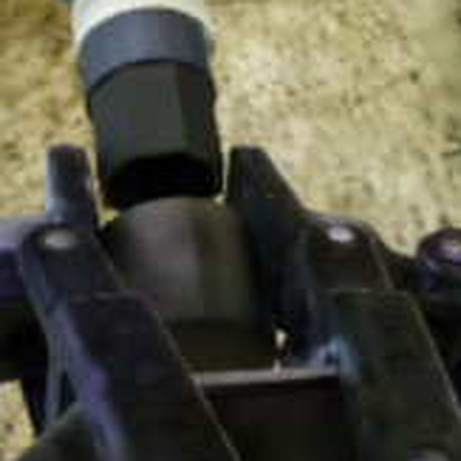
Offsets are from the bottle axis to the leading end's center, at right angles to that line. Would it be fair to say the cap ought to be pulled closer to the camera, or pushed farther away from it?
pushed
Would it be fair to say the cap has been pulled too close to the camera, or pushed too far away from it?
pulled
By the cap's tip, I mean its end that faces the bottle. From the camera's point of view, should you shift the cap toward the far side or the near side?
The far side
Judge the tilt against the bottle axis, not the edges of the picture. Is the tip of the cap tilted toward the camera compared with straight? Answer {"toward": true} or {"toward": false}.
{"toward": false}
